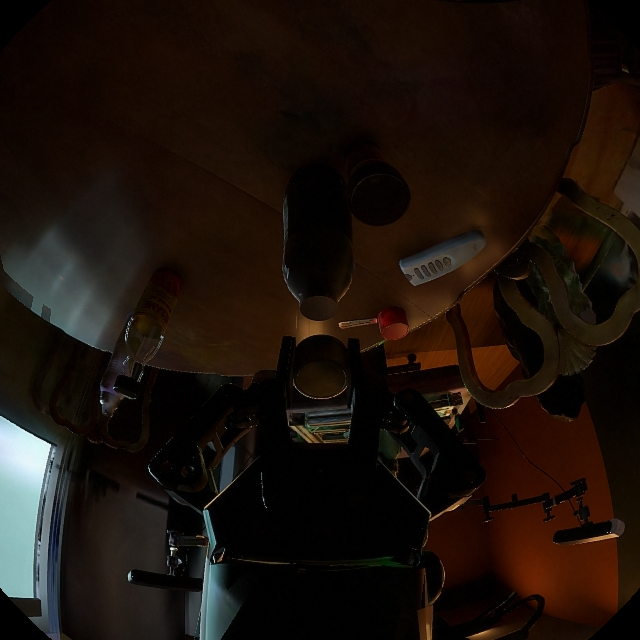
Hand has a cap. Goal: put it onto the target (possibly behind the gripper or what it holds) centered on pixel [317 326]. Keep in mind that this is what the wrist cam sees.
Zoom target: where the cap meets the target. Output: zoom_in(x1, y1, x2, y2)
zoom_in(270, 290, 380, 400)
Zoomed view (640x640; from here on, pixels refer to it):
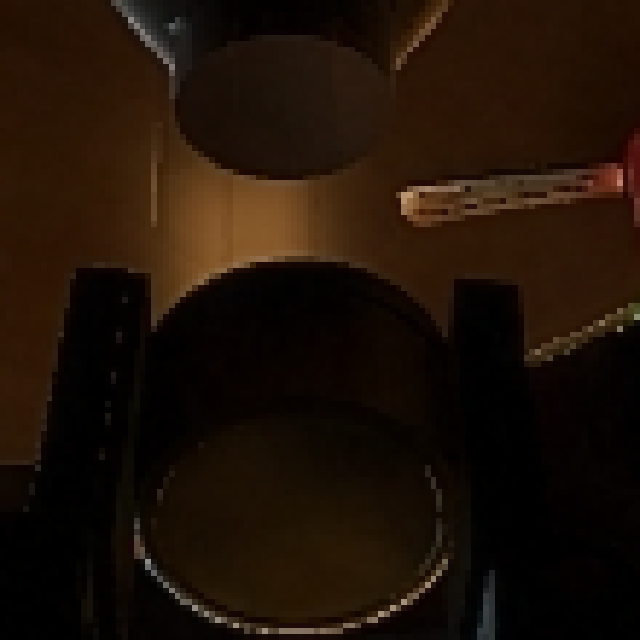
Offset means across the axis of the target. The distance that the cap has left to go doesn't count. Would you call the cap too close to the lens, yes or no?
No
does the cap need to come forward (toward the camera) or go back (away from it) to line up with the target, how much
forward, 7.5 mm
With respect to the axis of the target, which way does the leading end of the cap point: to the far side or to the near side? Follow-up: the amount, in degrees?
18° to the far side
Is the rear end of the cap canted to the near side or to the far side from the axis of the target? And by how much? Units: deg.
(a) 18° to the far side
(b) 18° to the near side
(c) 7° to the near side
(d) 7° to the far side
b
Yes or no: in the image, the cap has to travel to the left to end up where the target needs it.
Yes
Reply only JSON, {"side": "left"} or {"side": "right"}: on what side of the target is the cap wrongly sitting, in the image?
{"side": "right"}
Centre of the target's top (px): (275, 211)
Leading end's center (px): (295, 389)
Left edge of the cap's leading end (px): (134, 390)
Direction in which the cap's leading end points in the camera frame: [-0.01, -0.54, 0.84]
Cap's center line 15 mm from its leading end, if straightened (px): (297, 517)
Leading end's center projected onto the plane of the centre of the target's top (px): (294, 253)
